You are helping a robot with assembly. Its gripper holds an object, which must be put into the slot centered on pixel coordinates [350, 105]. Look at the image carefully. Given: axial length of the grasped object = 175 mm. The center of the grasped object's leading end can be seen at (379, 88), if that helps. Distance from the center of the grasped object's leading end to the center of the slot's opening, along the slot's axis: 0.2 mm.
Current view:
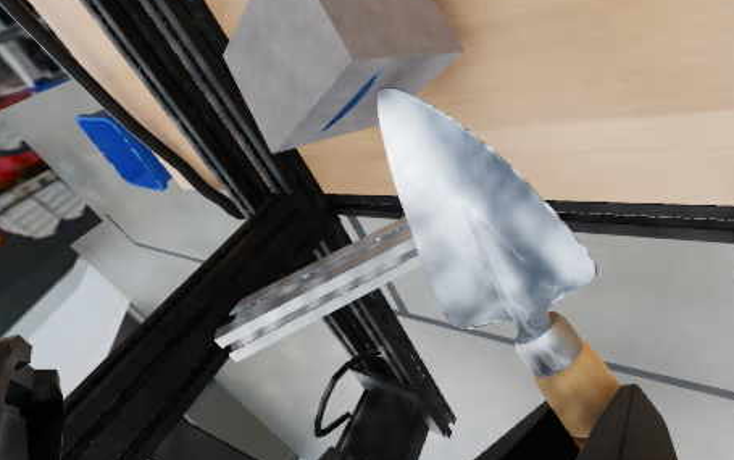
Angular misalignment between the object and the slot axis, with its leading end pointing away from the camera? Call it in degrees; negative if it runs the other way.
+4

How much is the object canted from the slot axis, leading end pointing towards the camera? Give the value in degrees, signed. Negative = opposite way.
-4

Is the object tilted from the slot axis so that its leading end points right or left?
Left

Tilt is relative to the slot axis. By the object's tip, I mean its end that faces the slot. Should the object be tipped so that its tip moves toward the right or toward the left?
Its tip should move toward the right.
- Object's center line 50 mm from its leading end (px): (478, 228)
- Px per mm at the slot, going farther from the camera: 1.1
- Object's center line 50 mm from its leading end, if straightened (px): (463, 236)
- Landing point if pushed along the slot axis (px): (379, 88)
